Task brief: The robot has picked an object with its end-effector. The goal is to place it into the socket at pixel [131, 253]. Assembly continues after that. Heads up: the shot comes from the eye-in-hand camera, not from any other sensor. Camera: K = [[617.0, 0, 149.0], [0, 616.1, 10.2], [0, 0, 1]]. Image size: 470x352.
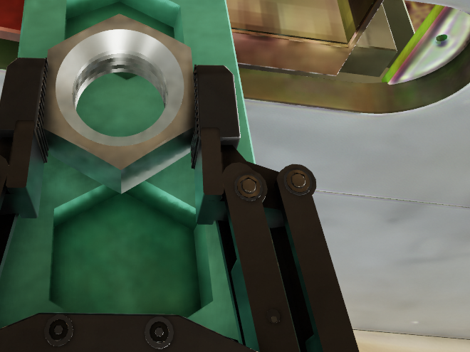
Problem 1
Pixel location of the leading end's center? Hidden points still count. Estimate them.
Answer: [120, 117]
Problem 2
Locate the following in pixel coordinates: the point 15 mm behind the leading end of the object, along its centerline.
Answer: [120, 92]
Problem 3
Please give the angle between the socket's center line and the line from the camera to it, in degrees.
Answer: 23°
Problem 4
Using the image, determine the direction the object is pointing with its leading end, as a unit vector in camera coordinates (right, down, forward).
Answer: [-0.03, 0.53, 0.84]
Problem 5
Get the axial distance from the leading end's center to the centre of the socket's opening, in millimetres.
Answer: 17.6 mm
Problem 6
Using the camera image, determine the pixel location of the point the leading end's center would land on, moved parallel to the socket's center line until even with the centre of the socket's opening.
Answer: [112, 153]
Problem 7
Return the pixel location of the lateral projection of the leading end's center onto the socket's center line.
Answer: [142, 222]
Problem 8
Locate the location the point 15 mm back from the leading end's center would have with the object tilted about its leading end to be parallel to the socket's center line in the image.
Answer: [129, 81]
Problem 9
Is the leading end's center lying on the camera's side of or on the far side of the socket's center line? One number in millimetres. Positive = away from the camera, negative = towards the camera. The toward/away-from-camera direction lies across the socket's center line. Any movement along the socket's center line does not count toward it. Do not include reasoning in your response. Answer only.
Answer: 24.4
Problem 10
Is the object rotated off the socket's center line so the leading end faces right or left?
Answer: right
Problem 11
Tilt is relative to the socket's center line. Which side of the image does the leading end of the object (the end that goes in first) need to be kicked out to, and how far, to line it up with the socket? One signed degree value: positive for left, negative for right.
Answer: 5°
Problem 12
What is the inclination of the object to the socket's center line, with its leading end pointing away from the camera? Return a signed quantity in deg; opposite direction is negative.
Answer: 12
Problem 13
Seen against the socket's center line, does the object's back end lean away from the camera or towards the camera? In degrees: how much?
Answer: towards, 12°
